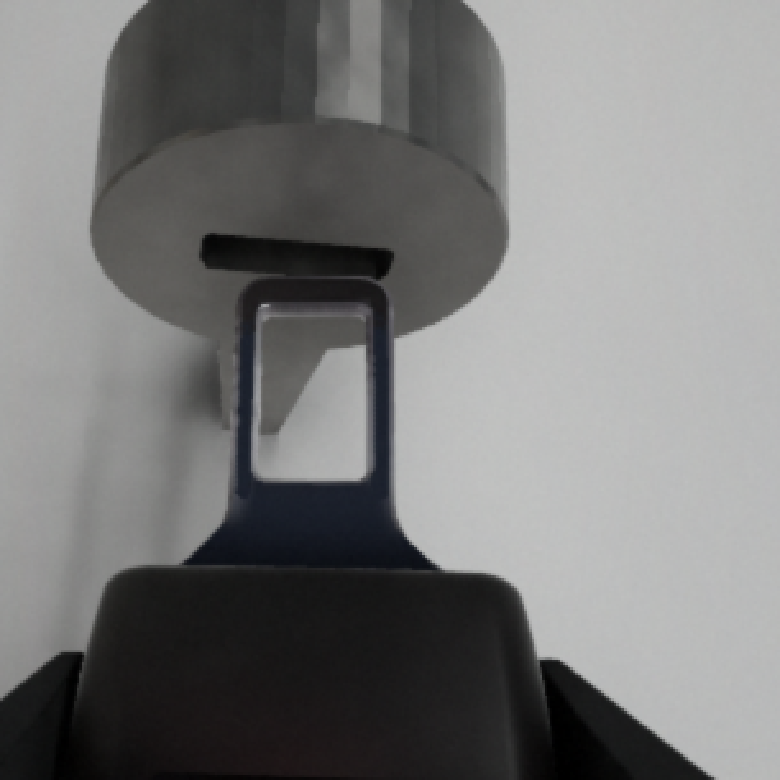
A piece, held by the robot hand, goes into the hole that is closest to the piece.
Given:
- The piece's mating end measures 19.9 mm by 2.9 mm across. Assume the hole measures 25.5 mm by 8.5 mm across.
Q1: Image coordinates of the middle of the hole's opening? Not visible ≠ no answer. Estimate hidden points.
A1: (296, 259)
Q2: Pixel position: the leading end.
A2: (315, 279)
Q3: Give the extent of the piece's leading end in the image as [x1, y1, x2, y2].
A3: [246, 273, 384, 286]
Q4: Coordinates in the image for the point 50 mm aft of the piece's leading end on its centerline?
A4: (308, 663)
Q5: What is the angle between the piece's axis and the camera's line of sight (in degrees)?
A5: 57.0°
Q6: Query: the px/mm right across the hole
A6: 7.5
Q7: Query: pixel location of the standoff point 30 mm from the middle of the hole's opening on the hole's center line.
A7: (287, 471)
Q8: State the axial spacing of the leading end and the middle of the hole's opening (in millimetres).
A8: 5.1 mm
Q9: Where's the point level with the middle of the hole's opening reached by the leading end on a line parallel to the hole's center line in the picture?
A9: (316, 244)
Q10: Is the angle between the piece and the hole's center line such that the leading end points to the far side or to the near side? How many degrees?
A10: far side, 2.8°
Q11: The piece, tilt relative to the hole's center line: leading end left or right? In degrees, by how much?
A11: left, 0.7°
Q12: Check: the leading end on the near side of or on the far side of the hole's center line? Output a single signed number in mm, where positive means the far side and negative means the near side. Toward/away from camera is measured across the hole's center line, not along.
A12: -3.5
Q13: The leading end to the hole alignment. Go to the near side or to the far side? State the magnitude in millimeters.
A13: far side, 3.5 mm
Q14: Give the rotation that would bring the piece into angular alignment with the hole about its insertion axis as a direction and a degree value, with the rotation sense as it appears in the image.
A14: clockwise 8.2 deg
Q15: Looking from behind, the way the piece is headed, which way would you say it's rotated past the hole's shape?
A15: Counterclockwise.
